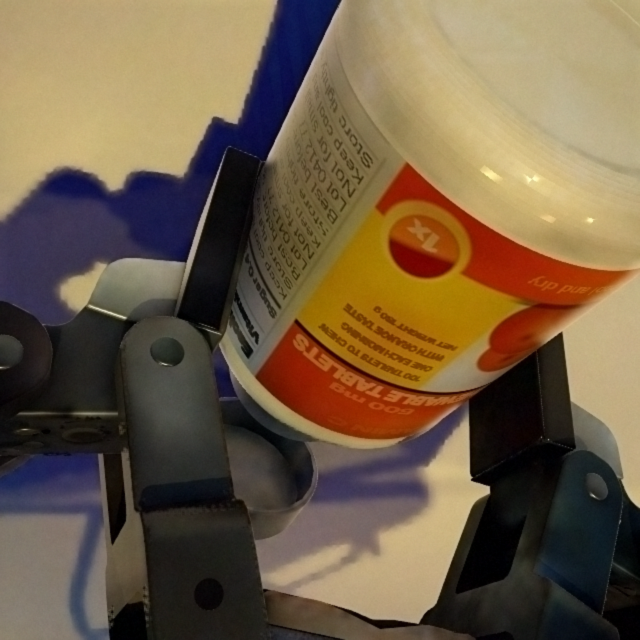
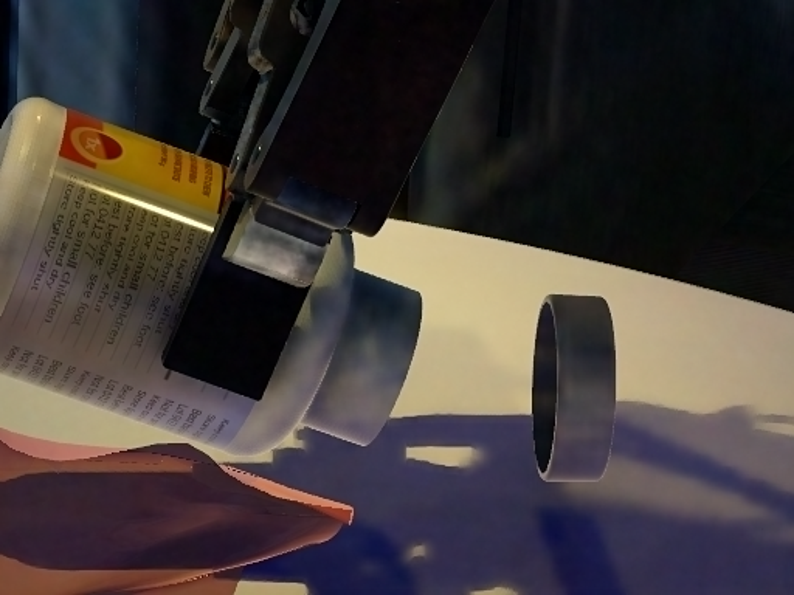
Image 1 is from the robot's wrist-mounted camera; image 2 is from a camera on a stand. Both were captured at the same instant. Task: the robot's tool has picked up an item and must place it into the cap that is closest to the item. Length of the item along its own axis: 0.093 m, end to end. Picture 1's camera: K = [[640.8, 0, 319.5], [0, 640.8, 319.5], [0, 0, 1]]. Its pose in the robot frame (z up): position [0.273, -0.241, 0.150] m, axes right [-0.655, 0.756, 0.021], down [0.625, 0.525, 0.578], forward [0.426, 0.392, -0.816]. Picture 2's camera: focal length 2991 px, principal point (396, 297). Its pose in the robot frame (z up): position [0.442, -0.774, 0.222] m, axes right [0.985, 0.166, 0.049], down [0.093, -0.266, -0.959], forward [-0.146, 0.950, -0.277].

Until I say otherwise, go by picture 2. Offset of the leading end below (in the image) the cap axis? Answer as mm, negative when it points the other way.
-3.3
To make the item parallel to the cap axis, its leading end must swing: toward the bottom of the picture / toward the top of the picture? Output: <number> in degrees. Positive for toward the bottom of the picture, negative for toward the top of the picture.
-18
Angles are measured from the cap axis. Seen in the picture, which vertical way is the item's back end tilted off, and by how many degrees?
Up, 18°
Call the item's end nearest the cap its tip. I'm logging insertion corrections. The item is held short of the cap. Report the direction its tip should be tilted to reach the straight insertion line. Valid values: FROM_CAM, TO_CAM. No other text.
TO_CAM
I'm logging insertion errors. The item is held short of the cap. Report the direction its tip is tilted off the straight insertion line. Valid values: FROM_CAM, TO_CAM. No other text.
FROM_CAM
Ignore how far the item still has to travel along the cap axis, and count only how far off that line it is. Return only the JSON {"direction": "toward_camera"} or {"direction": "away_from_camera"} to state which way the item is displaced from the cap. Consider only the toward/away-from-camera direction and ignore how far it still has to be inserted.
{"direction": "toward_camera"}
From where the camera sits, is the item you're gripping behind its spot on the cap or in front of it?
In front
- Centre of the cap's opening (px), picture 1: (252, 451)
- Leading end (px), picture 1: (299, 372)
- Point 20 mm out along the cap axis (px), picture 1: (283, 401)
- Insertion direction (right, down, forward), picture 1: [-0.45, 0.73, 0.51]
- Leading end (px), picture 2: (389, 368)
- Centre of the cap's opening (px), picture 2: (544, 387)
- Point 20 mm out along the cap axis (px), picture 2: (451, 385)
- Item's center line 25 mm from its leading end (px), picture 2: (279, 329)
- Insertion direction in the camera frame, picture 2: [1.00, 0.03, 0.09]
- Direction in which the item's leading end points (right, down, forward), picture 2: [0.92, 0.33, 0.22]
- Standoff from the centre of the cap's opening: 33.6 mm
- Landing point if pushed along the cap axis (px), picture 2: (547, 372)
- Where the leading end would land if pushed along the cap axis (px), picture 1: (244, 460)
